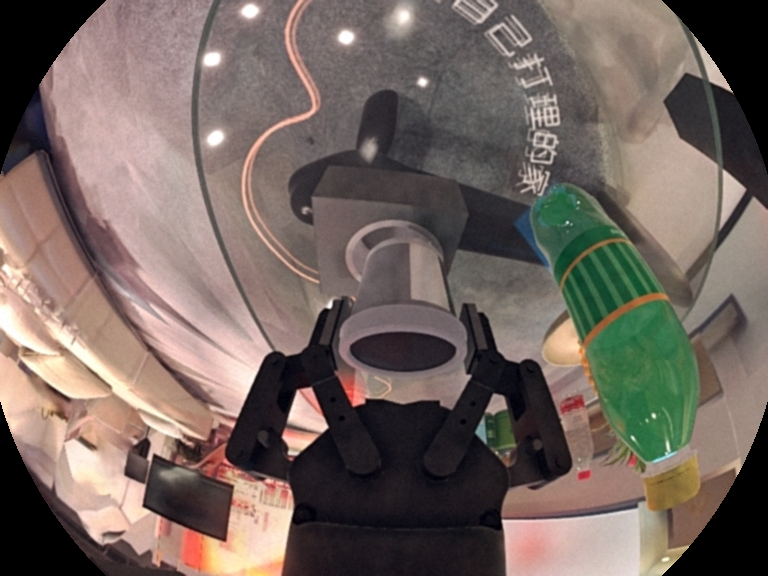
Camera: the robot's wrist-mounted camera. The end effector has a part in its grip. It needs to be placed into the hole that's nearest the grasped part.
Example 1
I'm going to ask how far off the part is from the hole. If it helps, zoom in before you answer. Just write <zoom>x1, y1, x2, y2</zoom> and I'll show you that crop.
<zoom>320, 210, 520, 410</zoom>
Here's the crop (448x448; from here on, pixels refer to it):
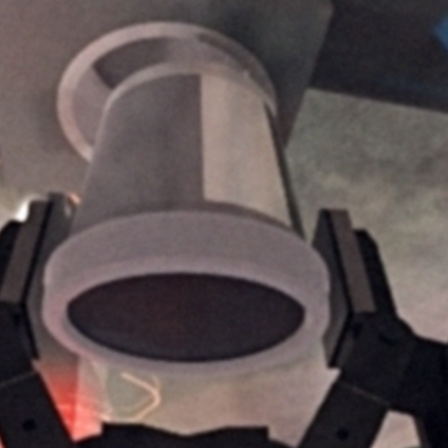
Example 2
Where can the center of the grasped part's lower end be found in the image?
(189, 120)
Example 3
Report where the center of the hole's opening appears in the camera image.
(166, 114)
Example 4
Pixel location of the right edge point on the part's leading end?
(272, 123)
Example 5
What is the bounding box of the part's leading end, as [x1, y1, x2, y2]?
[106, 57, 272, 172]
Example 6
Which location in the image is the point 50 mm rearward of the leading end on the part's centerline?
(187, 264)
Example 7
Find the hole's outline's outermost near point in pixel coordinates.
(166, 36)
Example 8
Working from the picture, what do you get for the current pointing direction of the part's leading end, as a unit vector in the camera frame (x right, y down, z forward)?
[0.06, -0.79, 0.61]
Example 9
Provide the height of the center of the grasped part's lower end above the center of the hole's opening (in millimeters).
7.0 mm
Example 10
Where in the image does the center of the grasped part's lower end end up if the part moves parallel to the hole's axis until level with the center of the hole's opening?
(189, 105)
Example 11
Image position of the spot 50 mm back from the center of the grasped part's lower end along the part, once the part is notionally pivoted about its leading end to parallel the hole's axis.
(188, 256)
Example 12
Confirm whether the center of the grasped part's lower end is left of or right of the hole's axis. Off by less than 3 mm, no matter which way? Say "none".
right
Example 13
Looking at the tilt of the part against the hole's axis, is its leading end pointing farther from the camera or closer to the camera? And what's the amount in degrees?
closer, 4°
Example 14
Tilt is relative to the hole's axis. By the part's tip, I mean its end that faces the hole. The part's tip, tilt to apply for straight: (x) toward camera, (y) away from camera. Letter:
y
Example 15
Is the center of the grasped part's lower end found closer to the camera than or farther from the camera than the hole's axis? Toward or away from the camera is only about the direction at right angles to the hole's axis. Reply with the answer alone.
closer
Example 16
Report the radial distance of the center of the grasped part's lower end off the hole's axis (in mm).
8.2 mm
